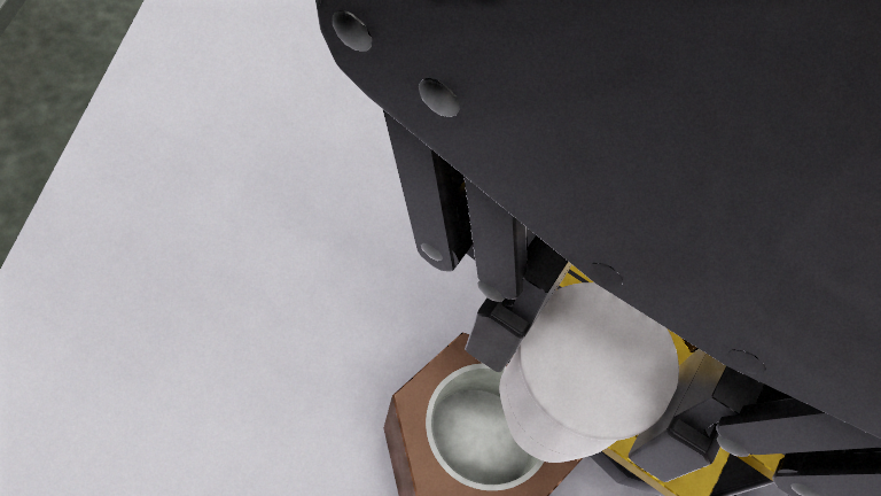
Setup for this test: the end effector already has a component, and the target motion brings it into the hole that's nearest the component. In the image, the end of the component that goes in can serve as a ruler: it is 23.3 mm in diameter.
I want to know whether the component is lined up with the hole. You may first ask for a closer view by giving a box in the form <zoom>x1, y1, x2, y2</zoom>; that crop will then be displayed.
<zoom>410, 186, 720, 496</zoom>
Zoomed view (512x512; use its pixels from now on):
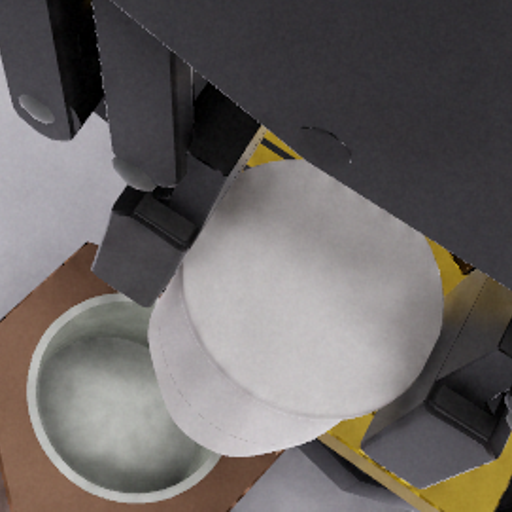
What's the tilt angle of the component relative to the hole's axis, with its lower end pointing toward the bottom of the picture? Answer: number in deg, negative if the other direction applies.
-1
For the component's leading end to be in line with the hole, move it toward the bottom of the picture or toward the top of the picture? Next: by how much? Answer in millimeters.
Down, 0.6 mm
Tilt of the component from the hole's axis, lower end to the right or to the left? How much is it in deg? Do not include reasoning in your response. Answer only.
Right, 1 deg
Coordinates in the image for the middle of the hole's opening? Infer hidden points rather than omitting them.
[131, 394]
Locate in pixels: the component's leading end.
[246, 355]
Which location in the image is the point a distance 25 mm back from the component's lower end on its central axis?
[311, 285]
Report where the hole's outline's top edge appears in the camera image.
[128, 300]
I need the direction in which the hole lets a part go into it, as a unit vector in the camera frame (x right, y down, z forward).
[-0.13, 0.46, 0.88]
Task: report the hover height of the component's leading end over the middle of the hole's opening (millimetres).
16.4 mm
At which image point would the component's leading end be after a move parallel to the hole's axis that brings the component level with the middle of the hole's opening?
[211, 392]
